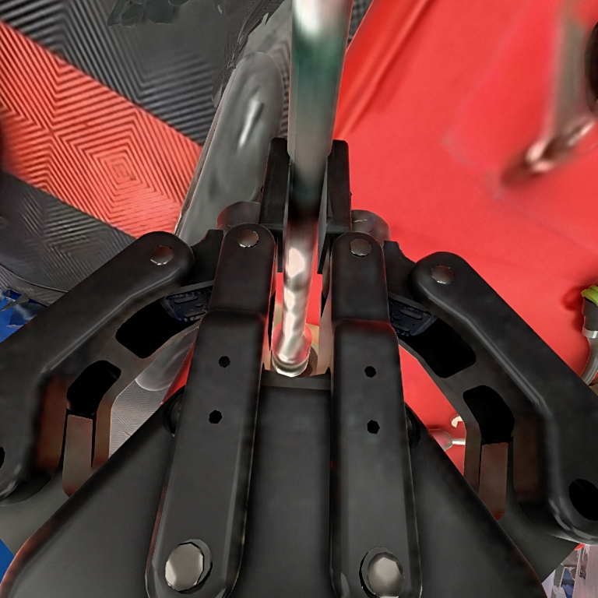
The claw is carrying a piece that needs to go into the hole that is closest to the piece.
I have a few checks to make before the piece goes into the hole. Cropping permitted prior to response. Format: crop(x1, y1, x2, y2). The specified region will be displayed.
crop(220, 270, 350, 400)
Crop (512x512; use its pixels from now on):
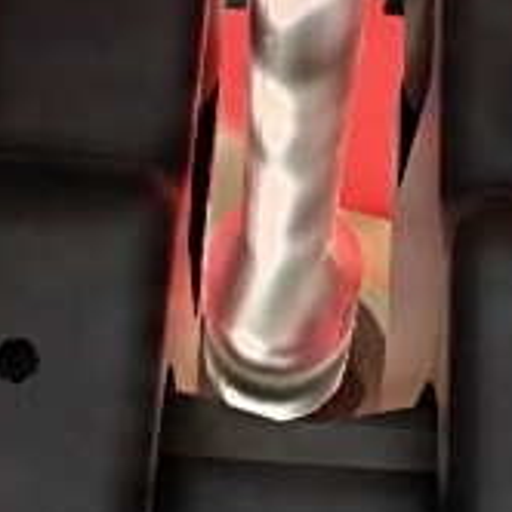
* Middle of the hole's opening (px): [286, 365]
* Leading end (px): [276, 353]
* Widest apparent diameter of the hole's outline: 169 px
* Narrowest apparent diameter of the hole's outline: 161 px
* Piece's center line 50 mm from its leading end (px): [291, 180]
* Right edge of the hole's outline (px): [369, 353]
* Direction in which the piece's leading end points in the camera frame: [-0.06, 0.61, 0.79]
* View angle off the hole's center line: 18.6 degrees
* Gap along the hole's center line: 4.2 mm
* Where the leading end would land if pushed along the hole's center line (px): [277, 362]
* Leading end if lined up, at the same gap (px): [285, 357]
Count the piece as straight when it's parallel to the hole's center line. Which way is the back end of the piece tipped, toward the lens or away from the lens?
Away from the lens
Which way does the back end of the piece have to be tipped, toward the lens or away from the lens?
Toward the lens
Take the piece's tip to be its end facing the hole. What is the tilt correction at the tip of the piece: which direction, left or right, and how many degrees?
Right, 6.1°
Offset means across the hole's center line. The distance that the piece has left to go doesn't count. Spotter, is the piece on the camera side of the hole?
No
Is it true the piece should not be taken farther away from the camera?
Yes
